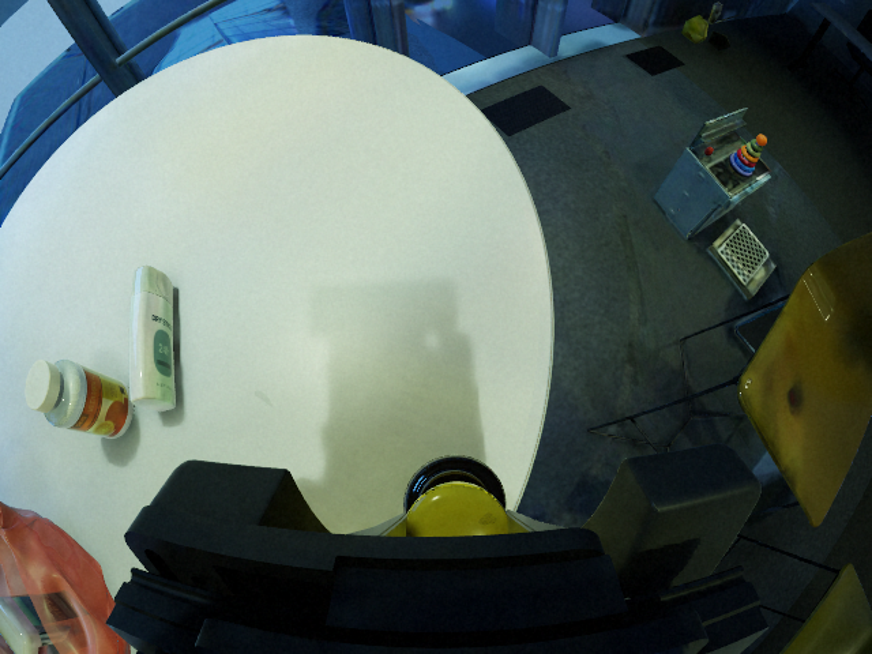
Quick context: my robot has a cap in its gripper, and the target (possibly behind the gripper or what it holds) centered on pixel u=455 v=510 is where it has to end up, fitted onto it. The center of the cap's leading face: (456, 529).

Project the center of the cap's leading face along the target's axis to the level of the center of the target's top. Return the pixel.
(456, 526)

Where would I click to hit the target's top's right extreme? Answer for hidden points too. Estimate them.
(492, 509)

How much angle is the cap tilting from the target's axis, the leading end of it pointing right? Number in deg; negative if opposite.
0.2

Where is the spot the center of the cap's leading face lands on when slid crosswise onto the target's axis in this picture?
(455, 512)

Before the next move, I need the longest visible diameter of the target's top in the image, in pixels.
75 px

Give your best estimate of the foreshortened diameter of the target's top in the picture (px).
71 px

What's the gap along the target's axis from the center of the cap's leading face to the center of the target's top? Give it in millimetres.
Hard to tell from nearly end-on: roughly 0 to 11 mm. A side view would settle it.

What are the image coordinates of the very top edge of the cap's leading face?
(456, 481)

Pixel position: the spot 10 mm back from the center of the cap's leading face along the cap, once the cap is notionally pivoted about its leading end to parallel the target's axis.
(457, 533)

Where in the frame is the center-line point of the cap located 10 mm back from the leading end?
(456, 534)

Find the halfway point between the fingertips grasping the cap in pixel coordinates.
(454, 520)

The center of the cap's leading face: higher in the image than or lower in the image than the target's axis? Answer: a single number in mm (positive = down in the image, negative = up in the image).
7.2

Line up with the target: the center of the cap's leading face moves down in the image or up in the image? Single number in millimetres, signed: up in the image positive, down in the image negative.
7.2

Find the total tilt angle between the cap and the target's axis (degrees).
4.2 degrees
